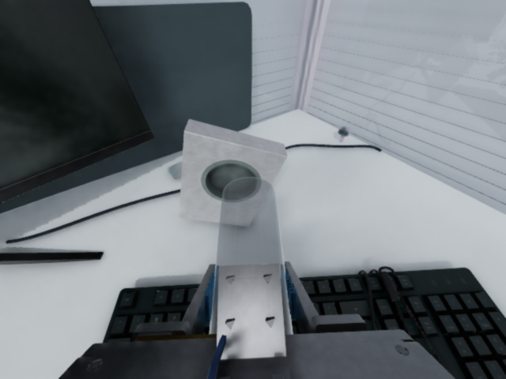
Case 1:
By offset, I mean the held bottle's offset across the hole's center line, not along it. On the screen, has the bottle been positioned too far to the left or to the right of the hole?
It has been positioned too far to the right.
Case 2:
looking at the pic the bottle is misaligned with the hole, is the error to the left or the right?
to the right
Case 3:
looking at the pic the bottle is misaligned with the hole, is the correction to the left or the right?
to the left
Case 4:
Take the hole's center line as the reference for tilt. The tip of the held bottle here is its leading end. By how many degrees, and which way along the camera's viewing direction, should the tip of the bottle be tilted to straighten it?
6° away from the camera
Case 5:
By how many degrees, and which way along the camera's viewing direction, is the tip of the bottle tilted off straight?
6° toward the camera
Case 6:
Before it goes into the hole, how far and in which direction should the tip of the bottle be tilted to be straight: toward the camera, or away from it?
6° away from the camera
